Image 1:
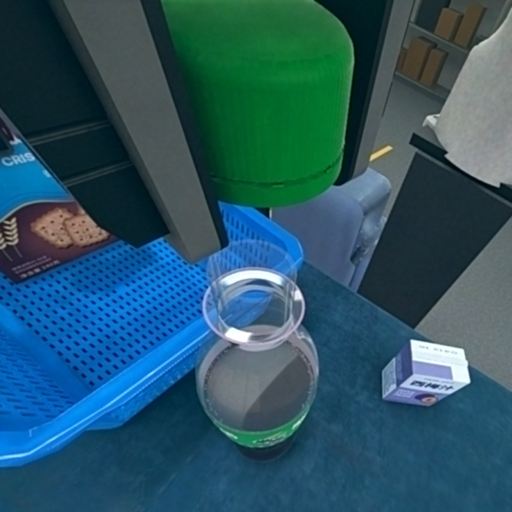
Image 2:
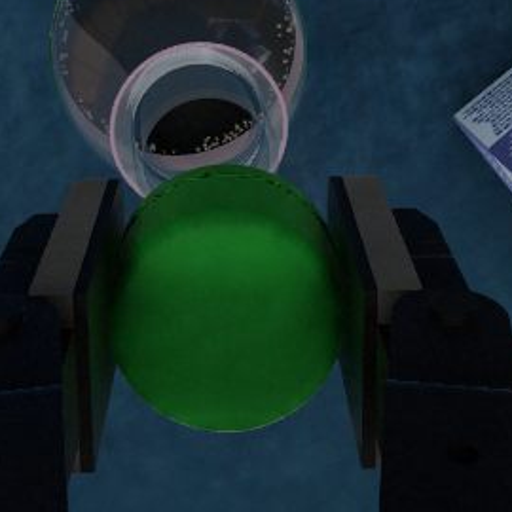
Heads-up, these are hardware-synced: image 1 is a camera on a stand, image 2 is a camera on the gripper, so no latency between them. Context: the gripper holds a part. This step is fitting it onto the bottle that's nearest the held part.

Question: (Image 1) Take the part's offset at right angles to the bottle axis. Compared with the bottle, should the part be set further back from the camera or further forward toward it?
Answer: Further back
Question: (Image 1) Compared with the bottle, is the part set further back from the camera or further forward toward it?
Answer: Further forward
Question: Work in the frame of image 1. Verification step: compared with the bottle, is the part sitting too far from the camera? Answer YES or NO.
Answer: NO
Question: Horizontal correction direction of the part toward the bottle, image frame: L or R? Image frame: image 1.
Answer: L
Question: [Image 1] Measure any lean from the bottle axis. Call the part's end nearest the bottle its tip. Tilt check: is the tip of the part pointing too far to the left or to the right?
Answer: right
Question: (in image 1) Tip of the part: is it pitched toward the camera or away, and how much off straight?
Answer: Away, 3°
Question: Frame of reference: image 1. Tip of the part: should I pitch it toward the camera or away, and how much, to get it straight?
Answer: Toward, 3°
